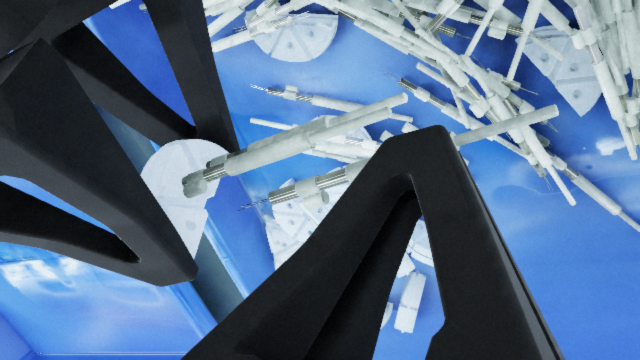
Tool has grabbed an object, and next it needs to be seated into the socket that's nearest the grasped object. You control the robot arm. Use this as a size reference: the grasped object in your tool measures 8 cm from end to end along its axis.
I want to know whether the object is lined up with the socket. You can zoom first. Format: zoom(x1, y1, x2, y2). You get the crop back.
zoom(170, 80, 400, 310)
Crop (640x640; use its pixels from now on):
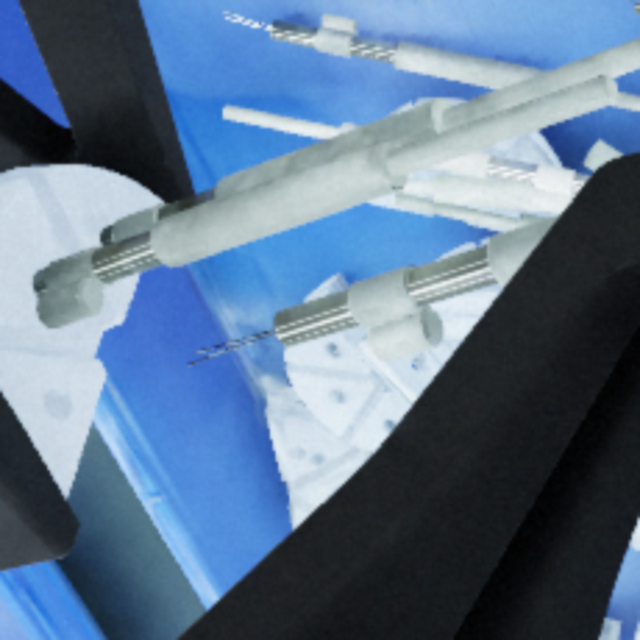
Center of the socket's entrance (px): [55, 402]
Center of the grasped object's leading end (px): [191, 358]
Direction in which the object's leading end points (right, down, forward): [-0.84, 0.26, 0.47]
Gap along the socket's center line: 16.3 mm
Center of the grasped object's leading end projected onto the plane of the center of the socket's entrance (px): [65, 395]

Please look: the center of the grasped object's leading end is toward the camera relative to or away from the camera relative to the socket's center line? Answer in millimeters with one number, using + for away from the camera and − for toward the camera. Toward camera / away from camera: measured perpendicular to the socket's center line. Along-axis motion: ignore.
1.6

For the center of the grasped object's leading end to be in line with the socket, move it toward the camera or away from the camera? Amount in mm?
Toward, 1.6 mm

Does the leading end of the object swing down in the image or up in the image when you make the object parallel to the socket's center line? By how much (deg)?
Up, 1°

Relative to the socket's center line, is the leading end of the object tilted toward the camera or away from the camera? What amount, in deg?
Toward, 4°

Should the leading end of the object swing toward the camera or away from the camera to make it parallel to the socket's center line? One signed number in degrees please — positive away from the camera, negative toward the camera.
4
